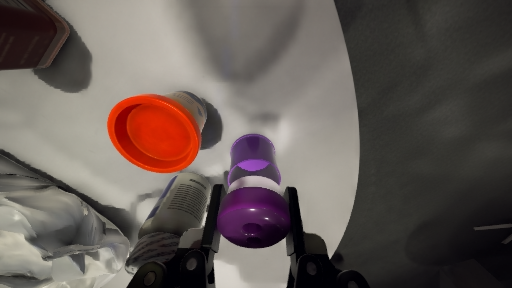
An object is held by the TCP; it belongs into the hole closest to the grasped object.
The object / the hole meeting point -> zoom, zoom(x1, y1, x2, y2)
zoom(170, 130, 310, 270)
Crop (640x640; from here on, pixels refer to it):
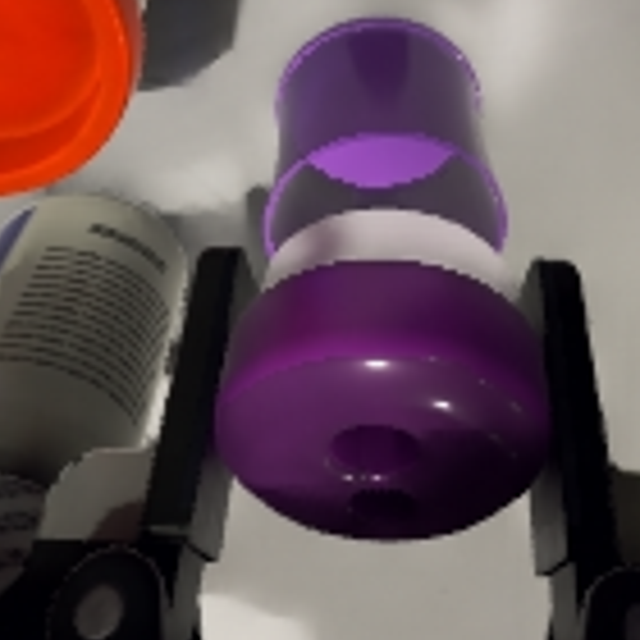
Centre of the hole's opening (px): (386, 232)
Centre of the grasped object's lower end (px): (388, 298)
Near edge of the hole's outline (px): (380, 137)
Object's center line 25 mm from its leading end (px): (380, 454)
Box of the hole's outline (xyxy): [270, 138, 500, 314]
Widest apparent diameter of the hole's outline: 229 px
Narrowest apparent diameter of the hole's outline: 176 px
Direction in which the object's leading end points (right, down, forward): [0.03, -0.56, 0.83]
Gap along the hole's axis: 15.7 mm
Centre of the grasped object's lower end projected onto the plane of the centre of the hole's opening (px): (384, 232)
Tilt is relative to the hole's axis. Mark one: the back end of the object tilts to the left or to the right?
left
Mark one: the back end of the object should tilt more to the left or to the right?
right
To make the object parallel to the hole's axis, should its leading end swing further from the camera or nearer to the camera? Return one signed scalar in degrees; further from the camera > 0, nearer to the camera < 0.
+5
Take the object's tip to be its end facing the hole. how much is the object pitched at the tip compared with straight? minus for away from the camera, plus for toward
+5°
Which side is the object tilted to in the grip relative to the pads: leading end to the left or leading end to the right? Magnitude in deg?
0 degrees
